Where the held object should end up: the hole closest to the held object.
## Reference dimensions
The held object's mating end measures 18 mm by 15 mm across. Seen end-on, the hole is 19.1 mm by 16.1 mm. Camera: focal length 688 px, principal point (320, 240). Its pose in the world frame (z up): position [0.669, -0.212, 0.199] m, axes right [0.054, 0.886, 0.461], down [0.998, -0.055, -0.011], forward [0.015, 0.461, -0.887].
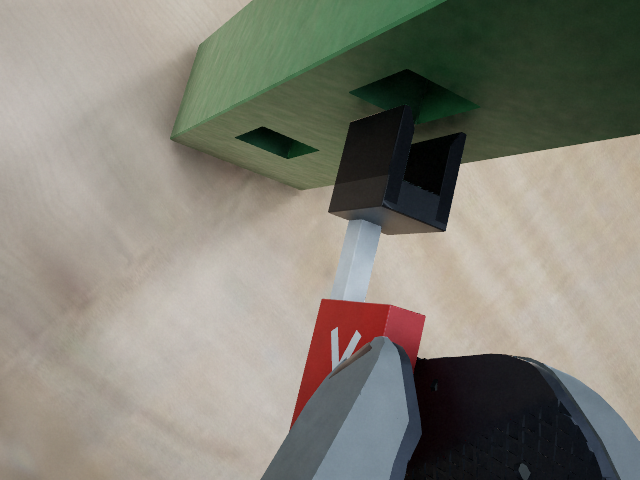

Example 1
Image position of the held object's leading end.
(406, 127)

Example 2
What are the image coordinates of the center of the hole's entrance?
(412, 99)

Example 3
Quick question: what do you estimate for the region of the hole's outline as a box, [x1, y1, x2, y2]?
[347, 68, 481, 124]

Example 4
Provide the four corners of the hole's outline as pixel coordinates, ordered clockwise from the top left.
(347, 92), (407, 68), (481, 107), (415, 124)

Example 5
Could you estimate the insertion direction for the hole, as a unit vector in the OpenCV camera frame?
[0.26, -0.95, 0.15]

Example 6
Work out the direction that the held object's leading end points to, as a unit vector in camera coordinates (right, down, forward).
[0.24, -0.96, 0.17]

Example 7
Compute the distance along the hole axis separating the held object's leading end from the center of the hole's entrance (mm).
2 mm

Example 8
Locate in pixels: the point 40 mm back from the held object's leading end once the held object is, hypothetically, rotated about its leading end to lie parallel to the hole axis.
(353, 331)

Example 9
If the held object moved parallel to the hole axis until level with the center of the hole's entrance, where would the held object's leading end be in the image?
(409, 117)

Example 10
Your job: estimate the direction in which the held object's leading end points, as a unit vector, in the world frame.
[-0.94, 0.34, -0.03]

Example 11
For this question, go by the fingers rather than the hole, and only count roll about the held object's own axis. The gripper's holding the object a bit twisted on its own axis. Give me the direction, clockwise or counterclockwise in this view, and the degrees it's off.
Clockwise, 3°

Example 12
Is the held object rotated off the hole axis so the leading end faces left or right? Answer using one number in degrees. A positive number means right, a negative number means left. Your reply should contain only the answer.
-1

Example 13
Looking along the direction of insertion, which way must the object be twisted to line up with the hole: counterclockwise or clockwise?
counterclockwise

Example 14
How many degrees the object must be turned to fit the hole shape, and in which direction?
2° counterclockwise

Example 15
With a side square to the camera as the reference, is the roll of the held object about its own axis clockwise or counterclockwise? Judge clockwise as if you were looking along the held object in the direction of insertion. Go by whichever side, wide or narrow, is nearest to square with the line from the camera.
Clockwise

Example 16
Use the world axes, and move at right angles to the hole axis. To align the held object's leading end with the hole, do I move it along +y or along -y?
-y

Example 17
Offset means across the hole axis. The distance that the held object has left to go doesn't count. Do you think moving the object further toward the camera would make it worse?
No

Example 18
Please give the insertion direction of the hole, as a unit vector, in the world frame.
[-0.94, 0.35, 0.00]
